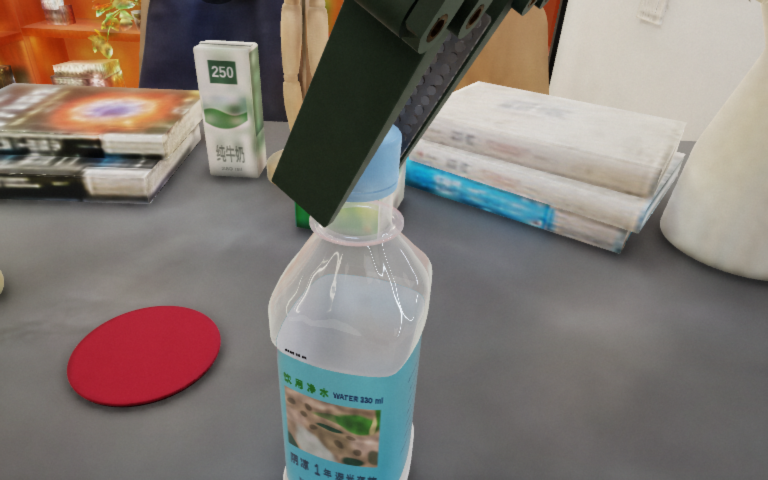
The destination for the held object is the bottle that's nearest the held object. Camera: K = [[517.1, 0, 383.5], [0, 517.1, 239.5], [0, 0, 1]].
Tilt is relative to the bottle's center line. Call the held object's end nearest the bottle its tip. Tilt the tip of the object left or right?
Right
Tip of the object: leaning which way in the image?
Left
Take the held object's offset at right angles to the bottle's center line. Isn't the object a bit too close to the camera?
No
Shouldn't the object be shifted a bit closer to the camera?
Yes
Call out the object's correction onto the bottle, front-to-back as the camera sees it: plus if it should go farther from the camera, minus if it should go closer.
-1.2 mm
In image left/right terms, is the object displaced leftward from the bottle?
Yes
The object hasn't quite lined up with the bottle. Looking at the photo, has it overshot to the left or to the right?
It has overshot to the left.
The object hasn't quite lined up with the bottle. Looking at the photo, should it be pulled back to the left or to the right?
It should be pulled back to the right.
